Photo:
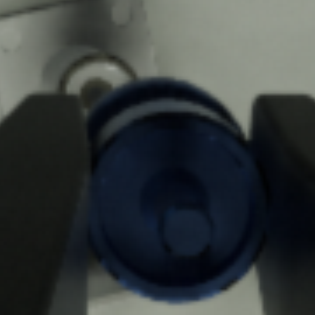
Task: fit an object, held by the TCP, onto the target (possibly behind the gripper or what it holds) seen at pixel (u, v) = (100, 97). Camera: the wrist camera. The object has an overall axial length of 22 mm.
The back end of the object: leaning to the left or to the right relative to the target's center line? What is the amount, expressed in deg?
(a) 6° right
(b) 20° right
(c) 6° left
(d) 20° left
c

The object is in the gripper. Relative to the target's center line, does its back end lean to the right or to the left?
left

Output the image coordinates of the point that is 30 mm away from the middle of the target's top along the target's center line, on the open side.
x=162, y=135

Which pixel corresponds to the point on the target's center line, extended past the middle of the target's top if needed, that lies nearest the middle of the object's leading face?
x=142, y=123

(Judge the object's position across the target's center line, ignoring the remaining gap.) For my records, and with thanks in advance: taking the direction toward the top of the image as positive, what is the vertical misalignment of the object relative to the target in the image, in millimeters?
-3.5 mm

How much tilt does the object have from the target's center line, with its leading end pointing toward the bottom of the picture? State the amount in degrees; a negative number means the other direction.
-3

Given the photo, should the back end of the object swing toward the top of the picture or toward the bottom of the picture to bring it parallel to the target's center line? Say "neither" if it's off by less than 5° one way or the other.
neither

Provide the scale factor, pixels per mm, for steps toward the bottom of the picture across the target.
10.5

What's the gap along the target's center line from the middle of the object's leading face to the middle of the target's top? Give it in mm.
Hard to tell when looking along the axis: roughly 17 to 31 mm. A side view would help.

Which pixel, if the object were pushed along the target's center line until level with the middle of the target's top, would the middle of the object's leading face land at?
x=114, y=134

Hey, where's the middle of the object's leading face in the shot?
x=158, y=166

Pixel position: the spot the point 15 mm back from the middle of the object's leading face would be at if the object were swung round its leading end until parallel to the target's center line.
x=200, y=197
